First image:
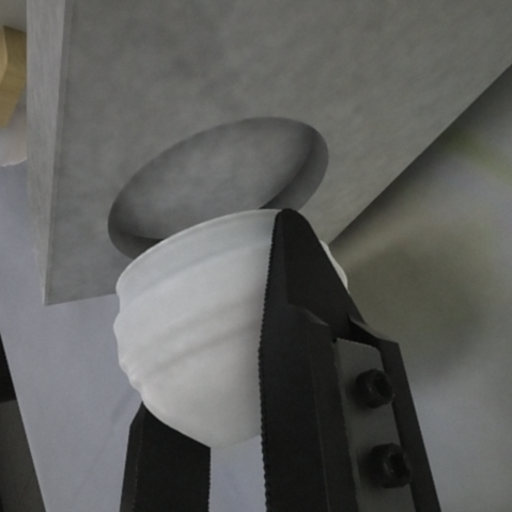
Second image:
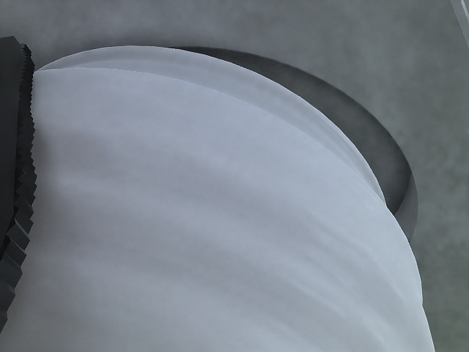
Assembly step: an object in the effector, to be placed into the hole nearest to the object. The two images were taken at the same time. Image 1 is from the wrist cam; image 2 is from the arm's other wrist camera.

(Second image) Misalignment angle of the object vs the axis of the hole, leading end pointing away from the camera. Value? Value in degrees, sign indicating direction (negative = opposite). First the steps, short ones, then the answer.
If it were straight, the object would be seen about 52° from end-on
It's seen about 51° from end-on
Its back end leans 52 - 51 = 1° towards the camera, so its leading end points away from the camera
Answer: 1

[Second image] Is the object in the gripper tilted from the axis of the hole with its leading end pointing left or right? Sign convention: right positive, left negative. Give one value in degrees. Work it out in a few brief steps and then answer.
Leading end at (183, 222)
10 mm back along its center line: (161, 282)
If it were straight, that would be at (165, 285)
The difference has a component of 5.0 px left
At about 8.2 px/mm, that's 5.0 / 8.2 = 0.6 mm
Its back end leans asin(0.6 / 10) = 3° that way, so its leading end points right
Answer: 3

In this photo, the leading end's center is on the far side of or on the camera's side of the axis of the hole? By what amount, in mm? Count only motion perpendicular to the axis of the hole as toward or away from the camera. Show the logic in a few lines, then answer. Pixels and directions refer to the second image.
The second image: leading end at (183, 222), hole at (216, 215)
The first image: leading end at (212, 260), hole at (223, 205)
Let g be the gap along the axis, d the offset away from the second image's camera, and s the offset to the right in the second image
s ≈ -4.5 mm
In the second image it looks 2.0 mm out along the axis: 0.77 g + 0.63 d + 0.02 s = 2.0
In the first image it looks -9.3 mm across the axis (right is positive): 0.99 d - 0.16 s = -9.3
Solving: g = 11.0 mm, d = -10.1 mm
Answer: camera's side, 10.1 mm

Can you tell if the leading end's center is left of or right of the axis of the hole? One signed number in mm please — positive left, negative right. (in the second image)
4.5
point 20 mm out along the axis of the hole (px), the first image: (251, 266)
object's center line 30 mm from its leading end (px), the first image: (252, 364)
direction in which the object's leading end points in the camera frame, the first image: [-0.36, -0.86, 0.36]
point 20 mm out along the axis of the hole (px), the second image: (191, 324)
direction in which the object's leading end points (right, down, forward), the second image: [0.20, -0.66, 0.72]
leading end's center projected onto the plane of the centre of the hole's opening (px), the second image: (199, 166)
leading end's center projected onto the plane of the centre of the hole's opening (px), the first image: (199, 228)
